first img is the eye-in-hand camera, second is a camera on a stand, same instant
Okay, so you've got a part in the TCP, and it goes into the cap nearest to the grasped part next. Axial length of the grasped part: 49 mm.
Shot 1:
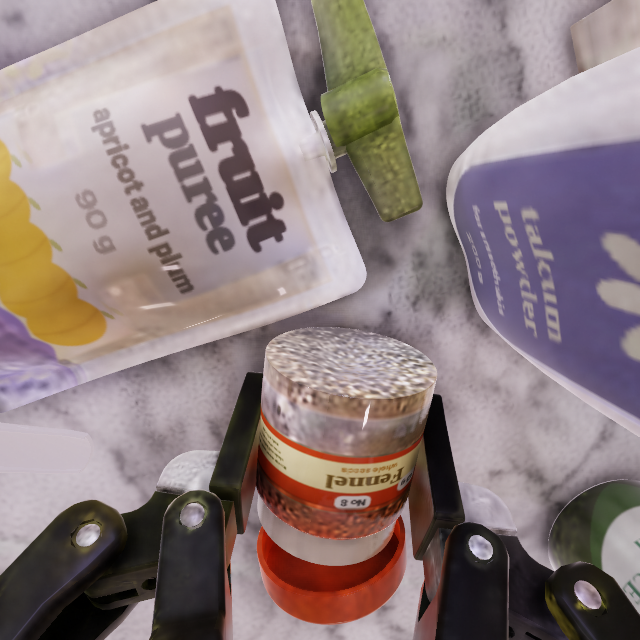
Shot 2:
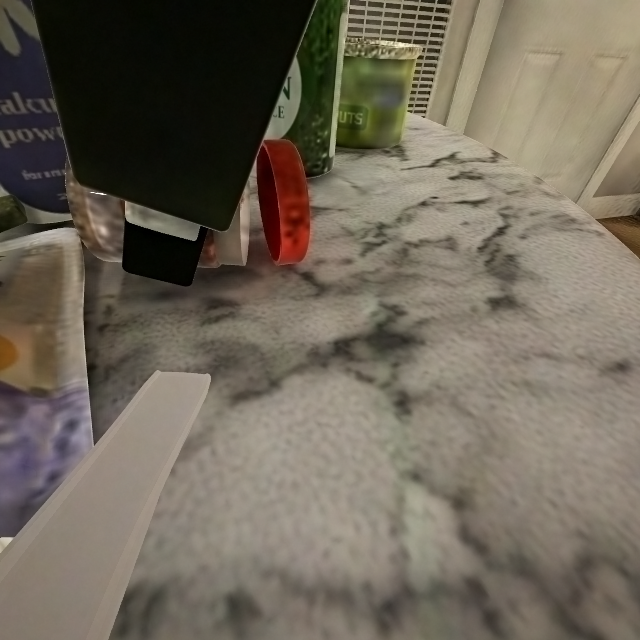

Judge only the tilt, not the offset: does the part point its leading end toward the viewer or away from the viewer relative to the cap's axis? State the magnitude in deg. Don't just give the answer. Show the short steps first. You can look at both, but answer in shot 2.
If it were straight, the part would be seen about 84° from end-on
It's seen about 95° from end-on
Its tail end leans 95 - 84 = 11° away from the viewer, so its leading end points toward the viewer
So: toward, 11 degrees
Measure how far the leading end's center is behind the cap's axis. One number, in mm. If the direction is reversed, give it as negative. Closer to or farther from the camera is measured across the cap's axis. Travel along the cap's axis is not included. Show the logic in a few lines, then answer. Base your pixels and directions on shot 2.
Shot 2: leading end at (245, 210), cap at (268, 206)
Shot 1: leading end at (326, 505), cap at (330, 530)
Let g be the gap along the axis, d the offset away from shot 2's camera, and s the offset downward in shot 2
s ≈ 0.7 mm
In shot 2 it looks 8.2 mm out along the axis: 0.99 g + 0.16 d = 8.2
In shot 1 it looks -0.1 mm across the axis (right is positive): 0.91 d - 0.41 s = -0.1
Solving: g = 8.2 mm, d = 0.2 mm
So: 0.2
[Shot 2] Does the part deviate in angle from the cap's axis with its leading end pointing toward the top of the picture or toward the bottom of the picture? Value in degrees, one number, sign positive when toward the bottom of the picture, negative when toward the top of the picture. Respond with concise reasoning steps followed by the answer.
Leading end at (245, 210)
30 mm back along its center line: (159, 203)
If it were straight, that would be at (158, 218)
The difference has a component of 15.0 px toward the top of the picture
At about 3.08 px/mm, that's 15.0 / 3.08 = 4.9 mm
Its tail end leans asin(4.9 / 30) = 9° that way, so its leading end points toward the bottom of the picture
So: 9
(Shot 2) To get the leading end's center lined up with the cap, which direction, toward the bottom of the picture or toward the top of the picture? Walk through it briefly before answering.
Leading end at (245, 210), cap at (268, 206)
Gap along the axis ≈ 8.3 mm
Pushed straight in, it lands at (268, 208)
Its miss has a component of 1.9 px toward the bottom of the picture
Scale that way ≈ 2.84 px/mm
Offset = 1.9 / 2.84 = 0.7 mm
So: up
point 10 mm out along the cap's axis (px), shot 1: (326, 502)
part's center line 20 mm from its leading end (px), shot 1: (335, 448)
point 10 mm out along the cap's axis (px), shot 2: (240, 209)
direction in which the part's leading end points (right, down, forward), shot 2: [0.99, 0.03, 0.14]
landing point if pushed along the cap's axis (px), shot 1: (329, 528)
